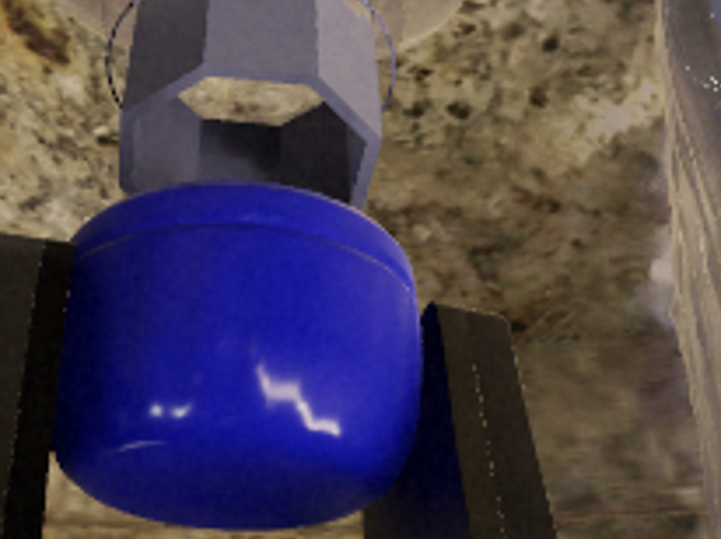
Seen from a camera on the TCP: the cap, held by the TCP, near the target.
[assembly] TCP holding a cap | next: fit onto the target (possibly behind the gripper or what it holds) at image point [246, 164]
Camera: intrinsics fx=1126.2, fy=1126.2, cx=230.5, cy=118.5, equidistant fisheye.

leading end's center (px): (237, 271)
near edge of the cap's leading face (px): (242, 172)
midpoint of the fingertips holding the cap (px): (225, 355)
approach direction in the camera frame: [0.05, -0.70, 0.71]
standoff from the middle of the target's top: 13.1 mm
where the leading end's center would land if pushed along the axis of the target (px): (243, 163)
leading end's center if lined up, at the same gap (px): (240, 272)
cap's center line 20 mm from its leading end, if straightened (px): (226, 471)

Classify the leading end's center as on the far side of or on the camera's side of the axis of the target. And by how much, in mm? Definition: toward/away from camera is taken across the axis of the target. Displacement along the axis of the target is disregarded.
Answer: camera's side, 0.1 mm

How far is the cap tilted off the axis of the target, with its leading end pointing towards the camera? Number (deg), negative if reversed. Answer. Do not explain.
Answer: +8
